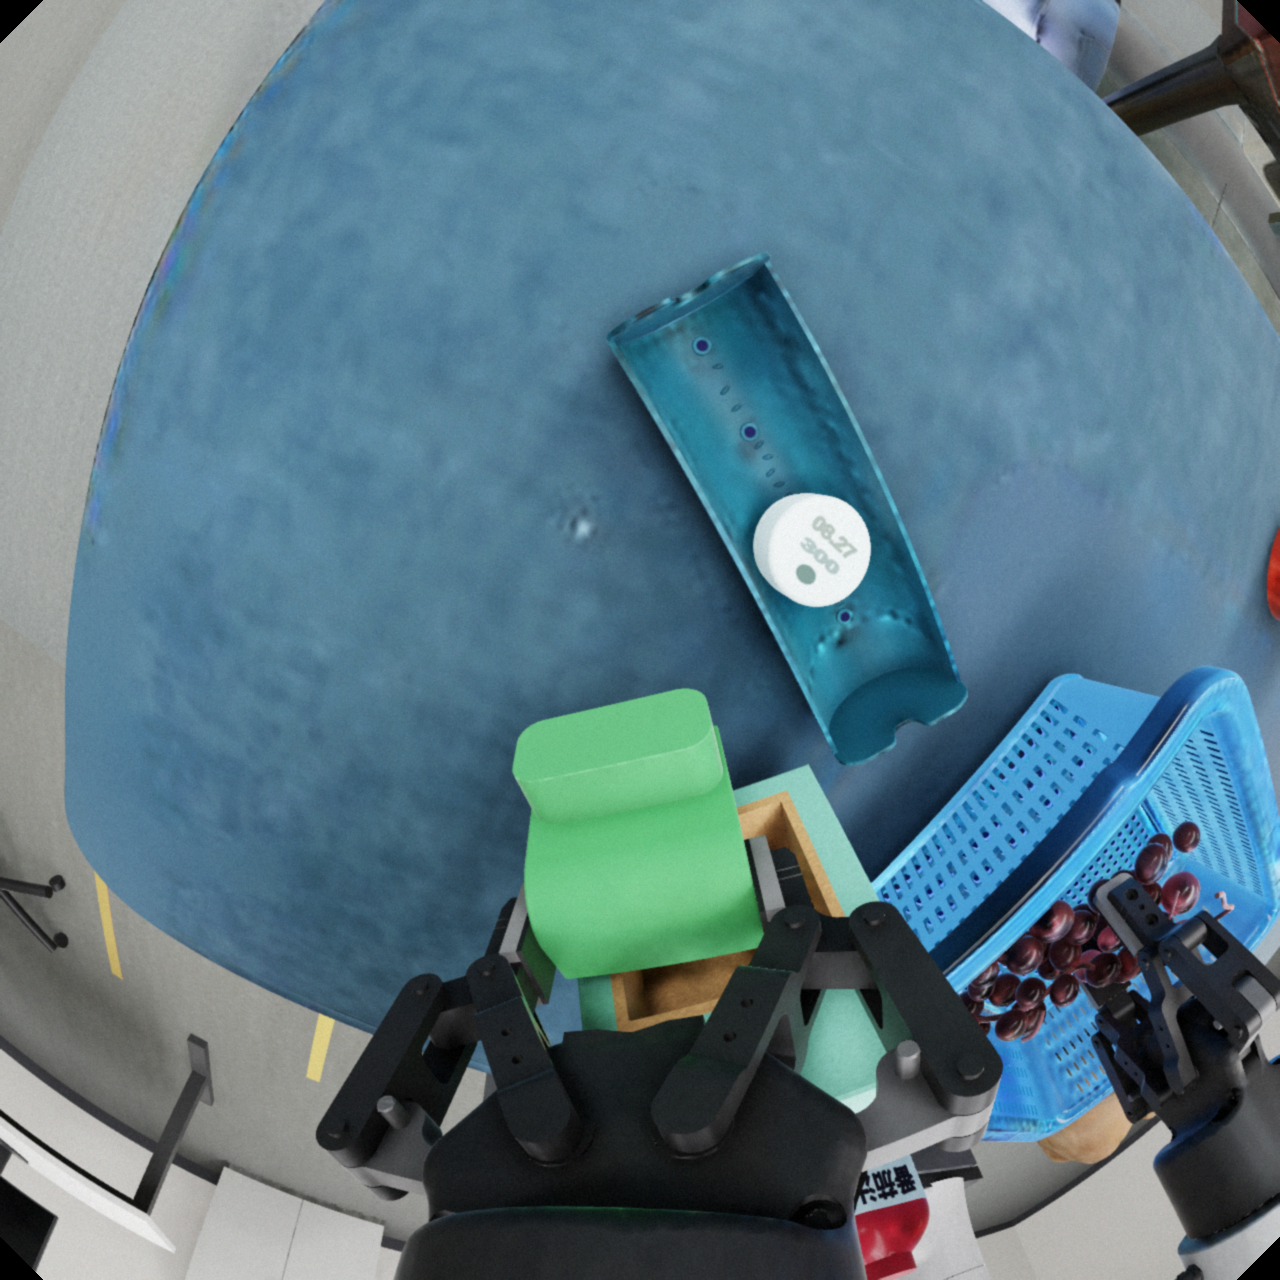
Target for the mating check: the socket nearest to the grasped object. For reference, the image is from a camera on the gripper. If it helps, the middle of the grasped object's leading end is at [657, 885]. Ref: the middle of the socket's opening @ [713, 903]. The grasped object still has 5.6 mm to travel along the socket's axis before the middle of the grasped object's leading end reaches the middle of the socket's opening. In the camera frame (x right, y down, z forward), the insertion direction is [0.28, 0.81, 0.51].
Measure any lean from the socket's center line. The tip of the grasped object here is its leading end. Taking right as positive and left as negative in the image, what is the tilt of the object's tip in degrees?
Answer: -2°

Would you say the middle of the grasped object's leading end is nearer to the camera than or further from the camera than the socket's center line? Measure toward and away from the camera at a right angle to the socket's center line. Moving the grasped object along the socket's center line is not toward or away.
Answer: Further

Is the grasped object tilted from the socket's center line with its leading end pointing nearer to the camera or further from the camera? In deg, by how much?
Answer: 0°

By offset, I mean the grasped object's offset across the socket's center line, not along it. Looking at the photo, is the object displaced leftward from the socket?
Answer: Yes

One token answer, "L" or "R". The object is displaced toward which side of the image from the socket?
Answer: L
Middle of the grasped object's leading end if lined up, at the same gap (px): [710, 895]

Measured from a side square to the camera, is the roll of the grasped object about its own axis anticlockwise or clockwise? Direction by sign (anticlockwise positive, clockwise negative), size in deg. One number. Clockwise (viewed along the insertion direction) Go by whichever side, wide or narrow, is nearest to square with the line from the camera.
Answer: -15
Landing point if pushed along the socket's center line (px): [661, 893]

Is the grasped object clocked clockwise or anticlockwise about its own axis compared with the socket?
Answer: Clockwise

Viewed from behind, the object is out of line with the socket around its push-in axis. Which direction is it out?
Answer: Clockwise
